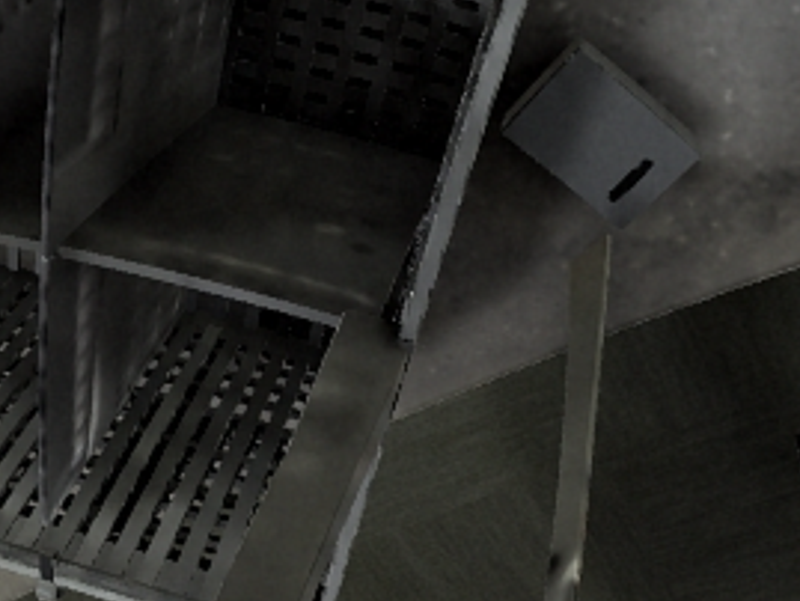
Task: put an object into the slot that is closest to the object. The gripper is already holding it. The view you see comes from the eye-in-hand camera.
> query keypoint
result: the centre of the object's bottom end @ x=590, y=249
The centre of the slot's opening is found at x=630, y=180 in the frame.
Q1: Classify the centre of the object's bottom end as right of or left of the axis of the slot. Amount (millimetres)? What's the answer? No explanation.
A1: 10.3 mm left
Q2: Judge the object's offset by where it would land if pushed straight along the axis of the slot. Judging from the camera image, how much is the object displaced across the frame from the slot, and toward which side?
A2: 10.3 mm toward the left
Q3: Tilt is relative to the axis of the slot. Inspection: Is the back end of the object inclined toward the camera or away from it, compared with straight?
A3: The back end is inclined 17.9° away from the camera.
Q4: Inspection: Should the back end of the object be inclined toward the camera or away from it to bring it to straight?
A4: The back end should be inclined 17.9° toward the camera.
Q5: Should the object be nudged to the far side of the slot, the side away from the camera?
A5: No
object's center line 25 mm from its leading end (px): x=589, y=320
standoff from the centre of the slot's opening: 10.9 mm
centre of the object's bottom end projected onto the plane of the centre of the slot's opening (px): x=590, y=233
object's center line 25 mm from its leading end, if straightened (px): x=588, y=292
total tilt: 17.9°
